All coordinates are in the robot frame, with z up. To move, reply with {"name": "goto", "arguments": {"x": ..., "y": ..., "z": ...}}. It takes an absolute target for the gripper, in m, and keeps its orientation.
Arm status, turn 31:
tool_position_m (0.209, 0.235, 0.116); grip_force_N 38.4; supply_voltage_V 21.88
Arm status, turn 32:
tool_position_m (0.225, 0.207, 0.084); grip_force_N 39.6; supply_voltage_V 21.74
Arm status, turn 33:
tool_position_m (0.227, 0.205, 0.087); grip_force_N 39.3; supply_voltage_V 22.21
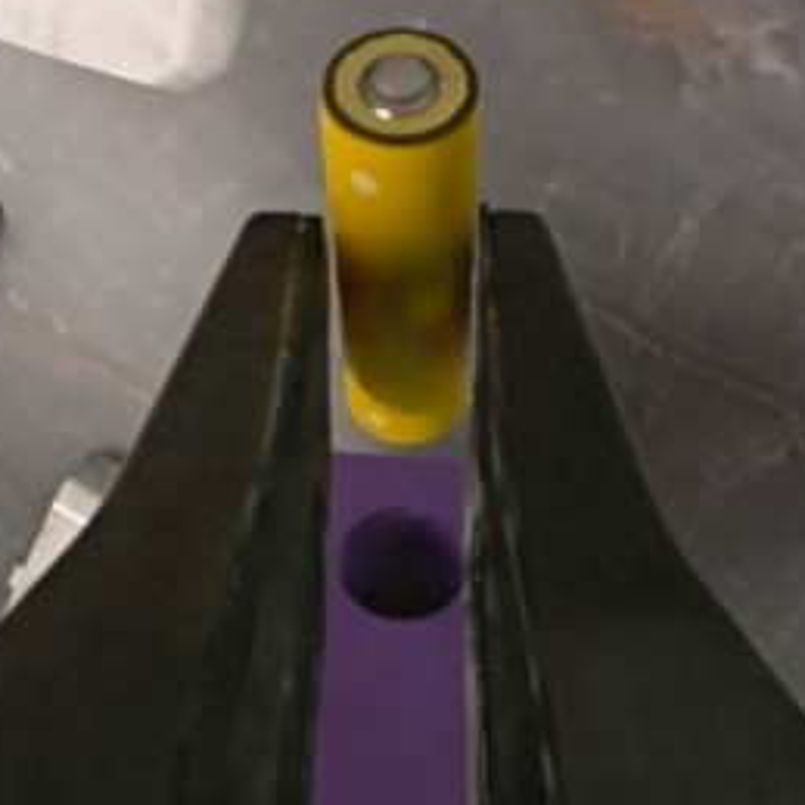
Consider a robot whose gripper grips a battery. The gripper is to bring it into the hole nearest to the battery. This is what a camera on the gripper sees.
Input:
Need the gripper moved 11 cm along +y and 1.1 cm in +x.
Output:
{"name": "goto", "arguments": {"x": 0.238, "y": 0.315, "z": 0.087}}
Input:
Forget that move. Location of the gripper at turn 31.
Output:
(0.209, 0.235, 0.116)
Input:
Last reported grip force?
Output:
39.3 N
